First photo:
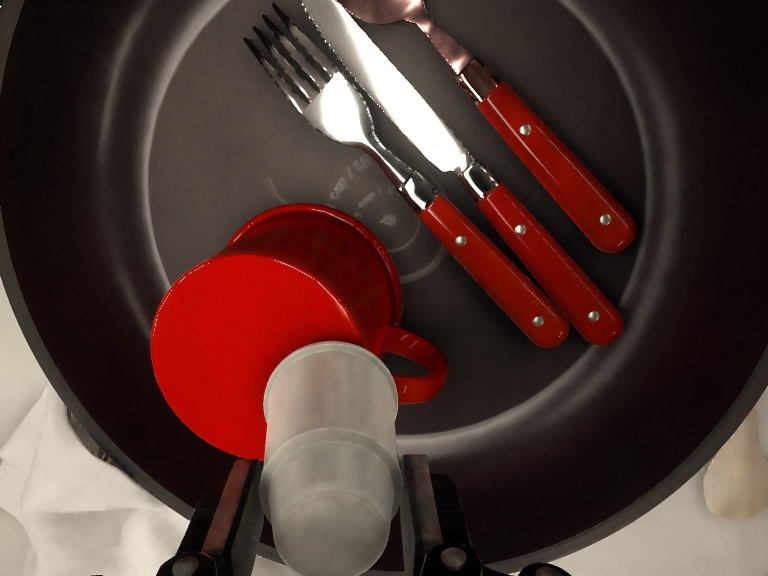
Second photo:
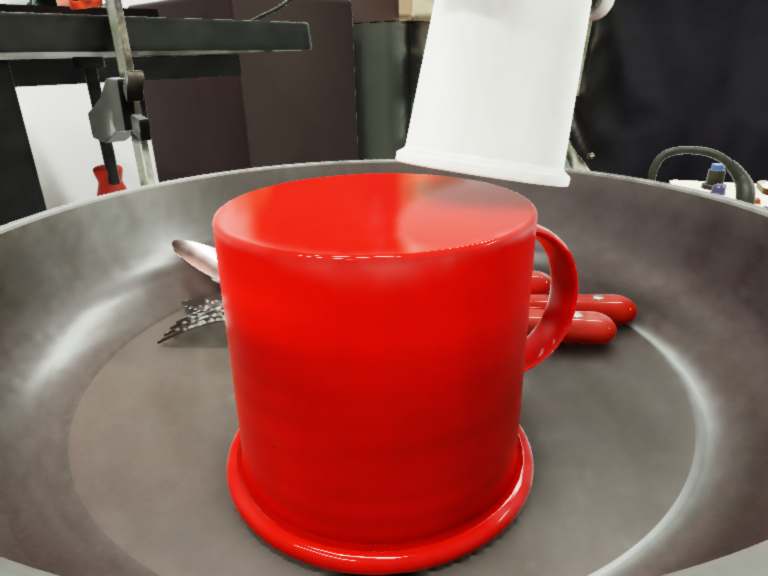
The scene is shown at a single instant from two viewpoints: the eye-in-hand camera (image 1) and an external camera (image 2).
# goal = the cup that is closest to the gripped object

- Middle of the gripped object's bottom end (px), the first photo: (331, 402)
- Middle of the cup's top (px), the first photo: (256, 363)
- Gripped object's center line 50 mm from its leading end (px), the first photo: (331, 489)
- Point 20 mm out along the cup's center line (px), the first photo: (235, 388)
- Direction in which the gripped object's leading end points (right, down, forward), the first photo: [-0.08, -0.29, 0.95]
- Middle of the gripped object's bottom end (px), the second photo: (480, 173)
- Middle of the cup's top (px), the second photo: (375, 203)
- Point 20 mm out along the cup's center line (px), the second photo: (373, 123)
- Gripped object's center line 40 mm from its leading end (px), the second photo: (509, 13)
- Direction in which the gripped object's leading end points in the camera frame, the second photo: [-0.14, 0.96, 0.25]
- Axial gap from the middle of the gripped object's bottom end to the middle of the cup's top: 5.1 mm
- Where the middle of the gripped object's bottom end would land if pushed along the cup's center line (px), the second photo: (479, 191)
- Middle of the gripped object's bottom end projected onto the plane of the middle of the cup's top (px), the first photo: (334, 395)
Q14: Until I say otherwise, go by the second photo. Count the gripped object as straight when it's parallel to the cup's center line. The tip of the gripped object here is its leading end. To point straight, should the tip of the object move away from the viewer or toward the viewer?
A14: away
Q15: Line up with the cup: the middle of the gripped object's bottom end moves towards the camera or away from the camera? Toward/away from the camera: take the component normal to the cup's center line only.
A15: Towards
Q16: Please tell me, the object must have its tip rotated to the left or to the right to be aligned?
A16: To the right.
